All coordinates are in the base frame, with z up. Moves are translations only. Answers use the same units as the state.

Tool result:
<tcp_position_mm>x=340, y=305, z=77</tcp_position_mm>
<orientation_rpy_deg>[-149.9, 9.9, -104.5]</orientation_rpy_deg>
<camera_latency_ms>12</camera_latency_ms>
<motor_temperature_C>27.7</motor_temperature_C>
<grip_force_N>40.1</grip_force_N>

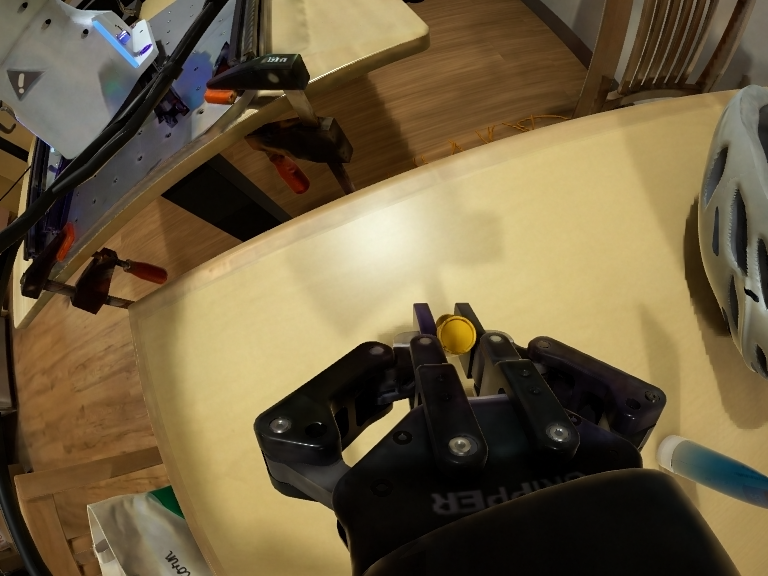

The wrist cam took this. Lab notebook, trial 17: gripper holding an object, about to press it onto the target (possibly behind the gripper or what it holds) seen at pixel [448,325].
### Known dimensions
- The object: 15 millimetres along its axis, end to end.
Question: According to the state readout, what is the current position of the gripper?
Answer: x=340, y=305, z=77
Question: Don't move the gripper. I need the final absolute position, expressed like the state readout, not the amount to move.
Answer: x=340, y=305, z=77
